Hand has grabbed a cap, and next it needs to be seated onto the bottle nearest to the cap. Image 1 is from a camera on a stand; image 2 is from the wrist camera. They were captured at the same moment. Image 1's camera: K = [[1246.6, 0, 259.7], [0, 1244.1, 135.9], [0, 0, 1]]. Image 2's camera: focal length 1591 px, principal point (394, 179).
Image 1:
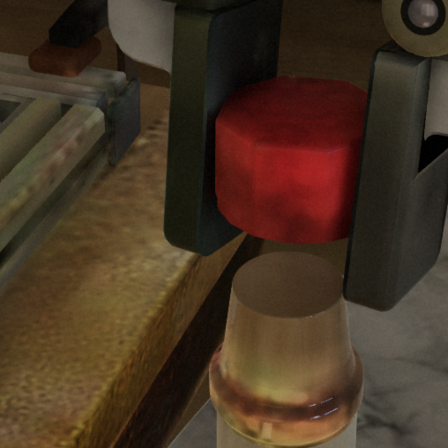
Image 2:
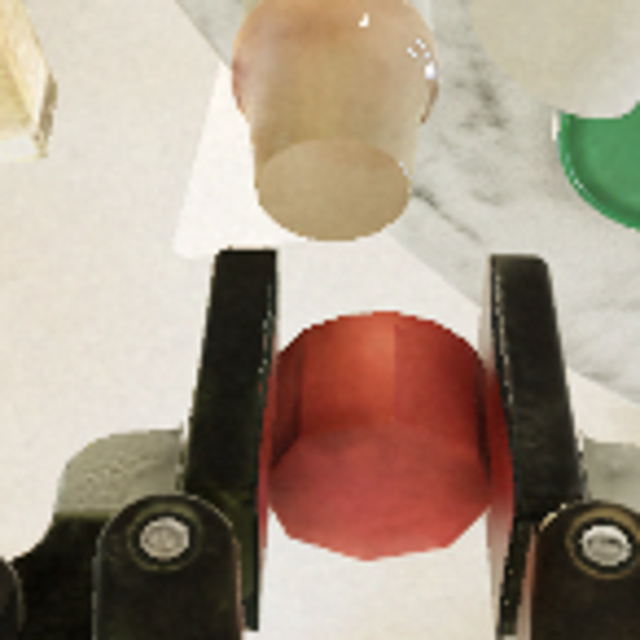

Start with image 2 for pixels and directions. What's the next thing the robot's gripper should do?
Swing the cap's rear end 4° away from the camera, pivoting on its leading end. Move the cap 5 mm left and 8 mm towards the camera. Then guide it straight on.
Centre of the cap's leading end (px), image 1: (300, 200)
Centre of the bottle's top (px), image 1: (288, 283)
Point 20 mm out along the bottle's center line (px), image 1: (290, 177)
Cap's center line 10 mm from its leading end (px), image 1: (303, 138)
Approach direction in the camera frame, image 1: [0.00, 0.87, 0.50]
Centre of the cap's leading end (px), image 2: (378, 385)
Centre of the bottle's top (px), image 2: (333, 192)
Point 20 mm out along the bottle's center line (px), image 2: (330, 329)
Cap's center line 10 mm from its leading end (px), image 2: (377, 459)
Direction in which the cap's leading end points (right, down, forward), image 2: [0.00, -0.68, 0.73]
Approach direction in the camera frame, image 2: [-0.01, -0.73, 0.69]
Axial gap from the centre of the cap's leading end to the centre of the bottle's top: 22 mm
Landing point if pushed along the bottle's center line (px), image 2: (378, 236)
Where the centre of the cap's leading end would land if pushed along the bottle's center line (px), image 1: (298, 318)

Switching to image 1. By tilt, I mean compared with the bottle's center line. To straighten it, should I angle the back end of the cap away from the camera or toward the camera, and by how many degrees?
Toward the camera, 3 degrees
